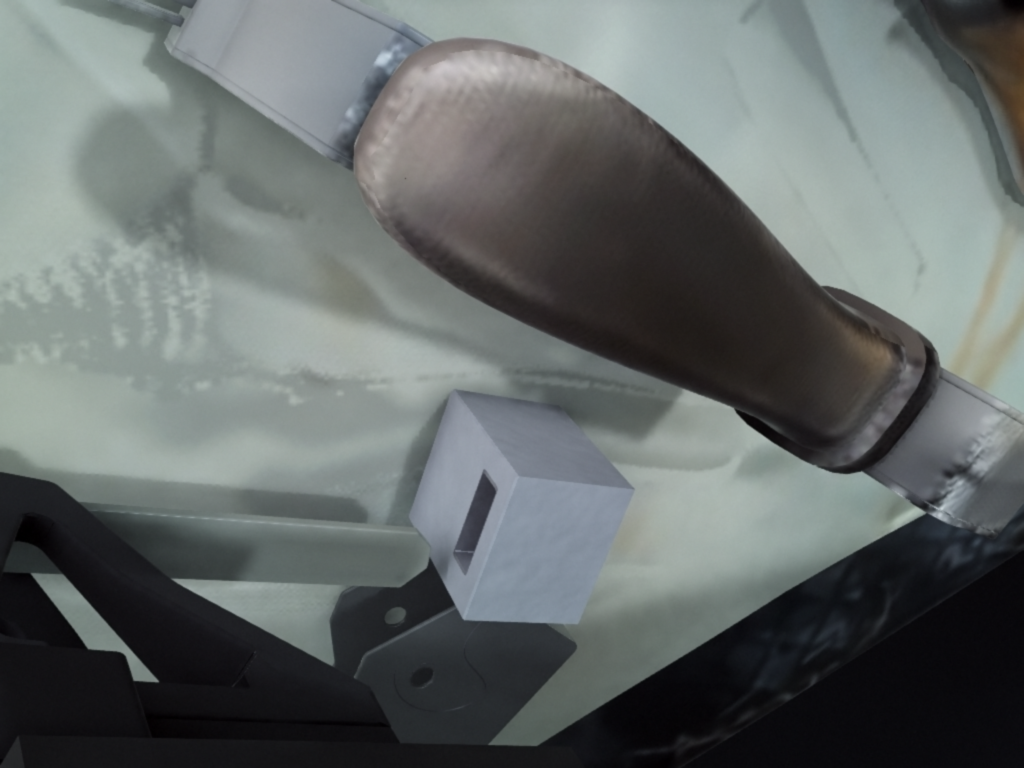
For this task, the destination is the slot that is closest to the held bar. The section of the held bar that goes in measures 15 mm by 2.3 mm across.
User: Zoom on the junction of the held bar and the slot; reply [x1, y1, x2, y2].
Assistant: [160, 380, 530, 750]
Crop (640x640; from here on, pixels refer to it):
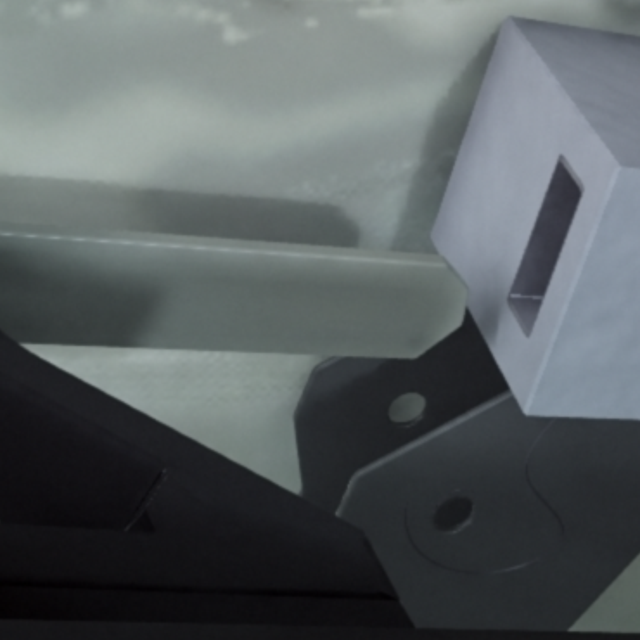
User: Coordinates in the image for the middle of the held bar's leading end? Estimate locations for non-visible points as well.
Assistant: [464, 307]
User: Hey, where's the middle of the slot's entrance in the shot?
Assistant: [544, 246]
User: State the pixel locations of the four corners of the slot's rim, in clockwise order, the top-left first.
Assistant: [559, 158], [582, 191], [529, 334], [508, 297]
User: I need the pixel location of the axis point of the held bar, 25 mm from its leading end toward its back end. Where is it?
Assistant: [276, 295]
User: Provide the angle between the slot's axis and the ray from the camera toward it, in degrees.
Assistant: 63°
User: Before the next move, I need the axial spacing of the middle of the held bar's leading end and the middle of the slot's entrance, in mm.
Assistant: 6 mm
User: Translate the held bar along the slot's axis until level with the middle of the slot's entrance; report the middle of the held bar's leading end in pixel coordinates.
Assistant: [505, 310]
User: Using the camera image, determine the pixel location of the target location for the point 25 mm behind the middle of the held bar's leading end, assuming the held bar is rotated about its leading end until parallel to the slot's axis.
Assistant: [273, 295]
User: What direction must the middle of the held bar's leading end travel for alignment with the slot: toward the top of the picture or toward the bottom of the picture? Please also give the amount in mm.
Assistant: Up, 8 mm
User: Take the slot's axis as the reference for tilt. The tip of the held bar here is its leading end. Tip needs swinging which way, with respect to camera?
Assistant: Toward the camera.
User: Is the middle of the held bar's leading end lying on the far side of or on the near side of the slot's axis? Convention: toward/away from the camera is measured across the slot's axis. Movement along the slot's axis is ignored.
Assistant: Far side
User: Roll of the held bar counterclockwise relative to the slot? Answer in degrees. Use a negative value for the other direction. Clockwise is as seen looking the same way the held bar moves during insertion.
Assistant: -4
